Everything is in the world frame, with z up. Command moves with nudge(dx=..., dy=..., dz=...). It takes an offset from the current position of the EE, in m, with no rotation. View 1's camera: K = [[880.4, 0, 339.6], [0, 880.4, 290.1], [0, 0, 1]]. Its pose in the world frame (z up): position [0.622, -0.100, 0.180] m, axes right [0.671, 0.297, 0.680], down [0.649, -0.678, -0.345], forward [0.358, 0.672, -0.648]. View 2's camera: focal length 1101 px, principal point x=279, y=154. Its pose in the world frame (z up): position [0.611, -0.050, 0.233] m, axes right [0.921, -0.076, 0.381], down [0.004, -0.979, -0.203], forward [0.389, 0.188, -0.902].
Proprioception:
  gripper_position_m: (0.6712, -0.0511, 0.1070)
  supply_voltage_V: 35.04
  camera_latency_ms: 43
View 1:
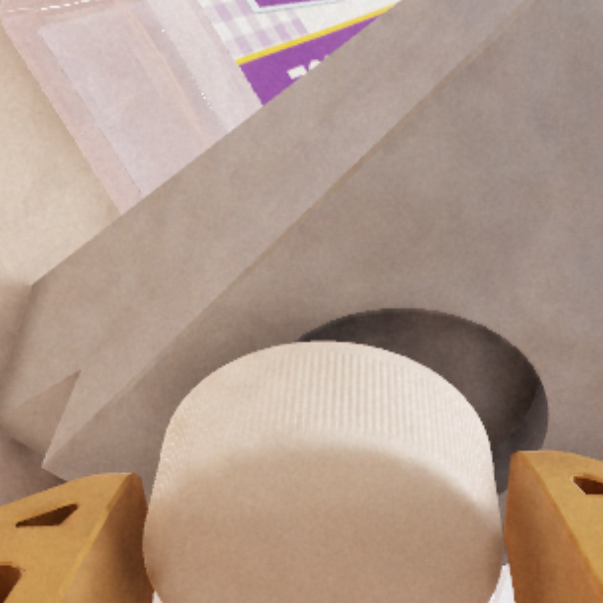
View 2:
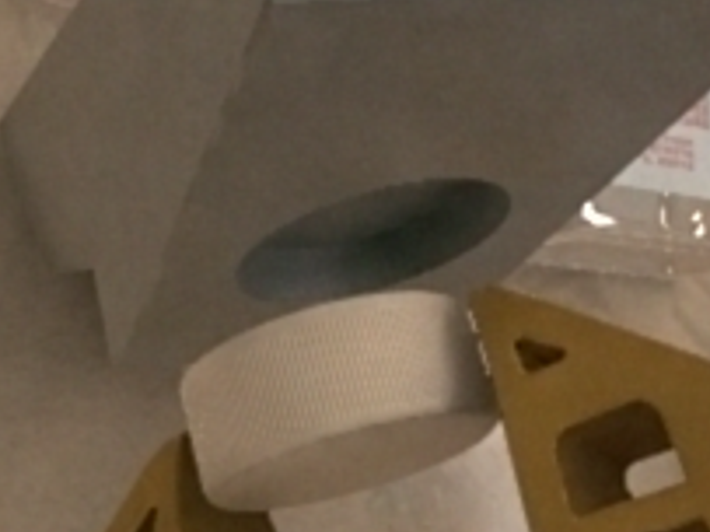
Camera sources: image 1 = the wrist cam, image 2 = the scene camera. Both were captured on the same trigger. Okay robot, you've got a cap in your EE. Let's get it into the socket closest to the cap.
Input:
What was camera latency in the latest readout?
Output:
43 ms
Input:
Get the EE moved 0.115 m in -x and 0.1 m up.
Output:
nudge(dx=-0.1150, dy=0.0000, dz=0.1000)
